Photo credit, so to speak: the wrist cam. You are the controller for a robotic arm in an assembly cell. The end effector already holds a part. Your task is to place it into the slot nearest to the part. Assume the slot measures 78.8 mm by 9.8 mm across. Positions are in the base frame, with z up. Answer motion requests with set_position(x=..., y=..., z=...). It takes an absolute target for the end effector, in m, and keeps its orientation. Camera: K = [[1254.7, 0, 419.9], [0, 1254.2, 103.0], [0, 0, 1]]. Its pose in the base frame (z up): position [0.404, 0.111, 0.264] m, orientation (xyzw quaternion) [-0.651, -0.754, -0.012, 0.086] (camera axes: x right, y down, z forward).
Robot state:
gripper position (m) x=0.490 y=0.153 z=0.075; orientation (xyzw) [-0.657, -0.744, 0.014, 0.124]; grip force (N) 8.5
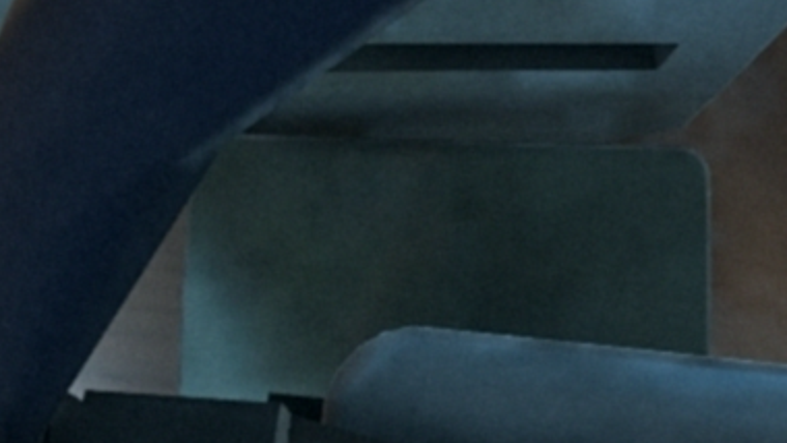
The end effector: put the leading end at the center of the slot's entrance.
set_position(x=0.482, y=0.140, z=0.095)
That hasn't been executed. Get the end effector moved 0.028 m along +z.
set_position(x=0.490, y=0.153, z=0.103)
